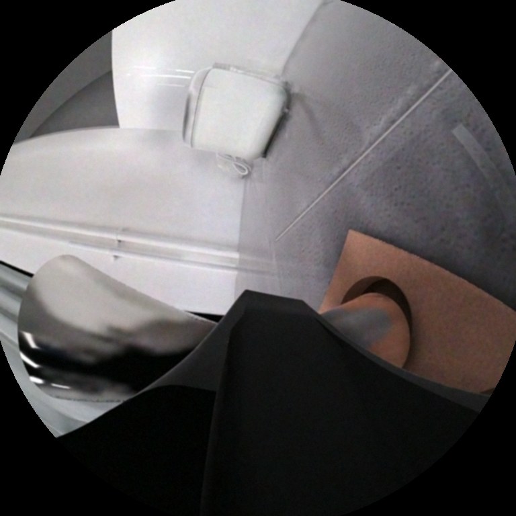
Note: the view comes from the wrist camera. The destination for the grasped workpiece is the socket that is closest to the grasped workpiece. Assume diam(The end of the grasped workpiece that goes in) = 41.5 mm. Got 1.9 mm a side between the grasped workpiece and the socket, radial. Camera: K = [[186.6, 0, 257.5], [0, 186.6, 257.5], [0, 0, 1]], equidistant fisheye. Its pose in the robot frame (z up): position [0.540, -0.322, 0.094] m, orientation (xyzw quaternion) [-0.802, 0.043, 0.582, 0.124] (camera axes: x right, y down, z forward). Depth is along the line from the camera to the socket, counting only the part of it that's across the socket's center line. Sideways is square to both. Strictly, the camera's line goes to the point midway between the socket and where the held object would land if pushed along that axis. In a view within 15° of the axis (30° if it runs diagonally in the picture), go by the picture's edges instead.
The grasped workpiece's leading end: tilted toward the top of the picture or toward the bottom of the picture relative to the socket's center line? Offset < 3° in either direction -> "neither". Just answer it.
neither
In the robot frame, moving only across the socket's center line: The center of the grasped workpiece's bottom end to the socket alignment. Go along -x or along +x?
-x
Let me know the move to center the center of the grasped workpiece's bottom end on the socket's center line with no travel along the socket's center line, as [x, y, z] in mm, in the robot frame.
[-2.6, 6.1, 0.0]
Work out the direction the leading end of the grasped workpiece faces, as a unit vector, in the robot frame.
[0.02, 0.03, -1.00]
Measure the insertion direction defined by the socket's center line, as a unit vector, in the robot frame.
[0.00, 0.00, -1.00]
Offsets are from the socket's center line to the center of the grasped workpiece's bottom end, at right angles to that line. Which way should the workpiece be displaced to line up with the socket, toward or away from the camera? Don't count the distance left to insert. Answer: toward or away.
away
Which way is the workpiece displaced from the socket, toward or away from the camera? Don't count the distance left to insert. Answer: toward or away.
toward
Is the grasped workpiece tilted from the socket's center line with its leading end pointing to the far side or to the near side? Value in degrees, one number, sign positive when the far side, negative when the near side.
-1
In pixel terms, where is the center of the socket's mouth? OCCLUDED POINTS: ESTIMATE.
[368, 325]
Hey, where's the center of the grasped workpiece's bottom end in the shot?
[369, 339]
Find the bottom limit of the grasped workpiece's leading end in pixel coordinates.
[371, 384]
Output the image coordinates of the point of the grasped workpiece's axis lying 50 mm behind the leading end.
[260, 355]
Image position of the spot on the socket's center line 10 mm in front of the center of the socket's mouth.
[354, 327]
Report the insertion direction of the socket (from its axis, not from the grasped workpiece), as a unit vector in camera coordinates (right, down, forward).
[0.95, 0.15, 0.29]
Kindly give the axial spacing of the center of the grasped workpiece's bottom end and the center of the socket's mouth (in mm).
2 mm
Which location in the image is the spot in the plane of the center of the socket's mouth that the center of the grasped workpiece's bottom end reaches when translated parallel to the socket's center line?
[372, 339]
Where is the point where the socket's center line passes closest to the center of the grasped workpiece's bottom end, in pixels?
[366, 325]
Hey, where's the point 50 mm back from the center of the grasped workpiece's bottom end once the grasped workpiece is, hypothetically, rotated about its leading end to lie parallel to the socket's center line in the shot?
[262, 351]
